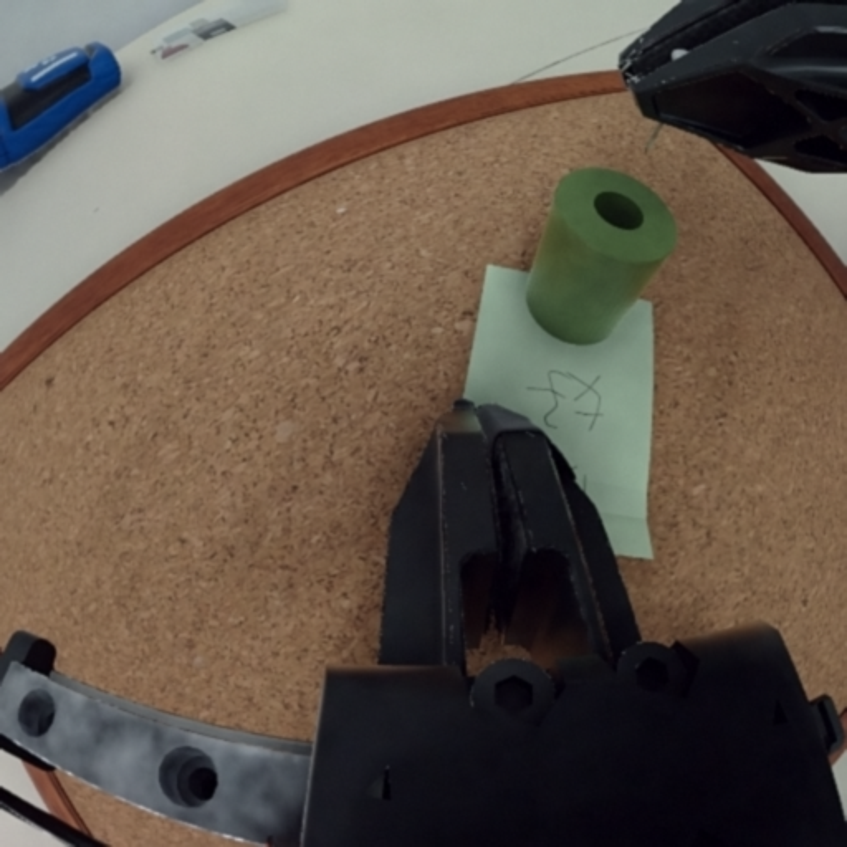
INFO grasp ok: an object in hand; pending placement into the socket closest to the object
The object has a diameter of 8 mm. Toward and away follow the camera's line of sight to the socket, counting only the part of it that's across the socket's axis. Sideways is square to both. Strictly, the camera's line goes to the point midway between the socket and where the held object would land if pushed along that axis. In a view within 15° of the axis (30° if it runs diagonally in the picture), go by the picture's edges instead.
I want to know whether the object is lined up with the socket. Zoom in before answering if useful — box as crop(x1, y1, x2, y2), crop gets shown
crop(550, 100, 730, 280)
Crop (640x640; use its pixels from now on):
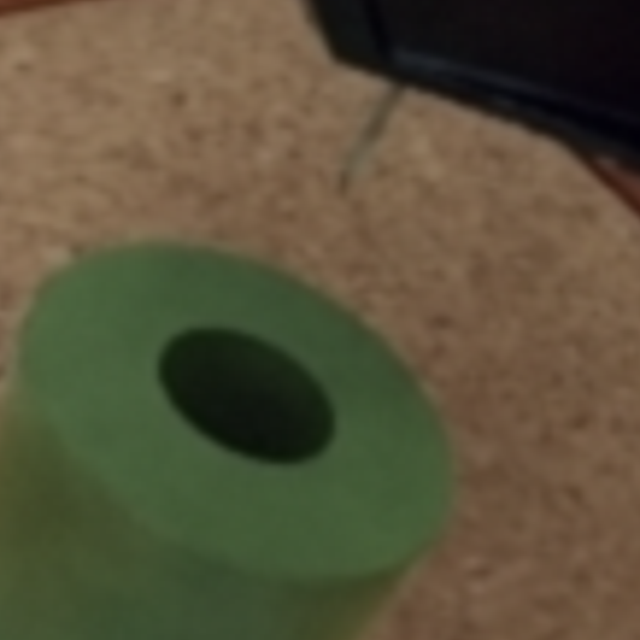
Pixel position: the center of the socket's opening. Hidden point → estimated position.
[247, 393]
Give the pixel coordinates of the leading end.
[338, 194]
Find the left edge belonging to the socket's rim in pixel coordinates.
[162, 349]
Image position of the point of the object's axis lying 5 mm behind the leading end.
[372, 131]
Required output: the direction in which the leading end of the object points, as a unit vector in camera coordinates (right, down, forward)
[0.02, 0.19, 0.98]
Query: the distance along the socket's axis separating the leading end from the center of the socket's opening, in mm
15.9 mm
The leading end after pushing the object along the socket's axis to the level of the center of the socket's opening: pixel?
[249, 385]
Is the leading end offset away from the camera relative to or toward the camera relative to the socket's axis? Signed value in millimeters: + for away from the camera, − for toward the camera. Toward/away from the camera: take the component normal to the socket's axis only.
0.8
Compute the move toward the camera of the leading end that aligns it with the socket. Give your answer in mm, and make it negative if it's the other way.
0.8
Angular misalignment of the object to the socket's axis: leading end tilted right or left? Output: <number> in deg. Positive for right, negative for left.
-3.2
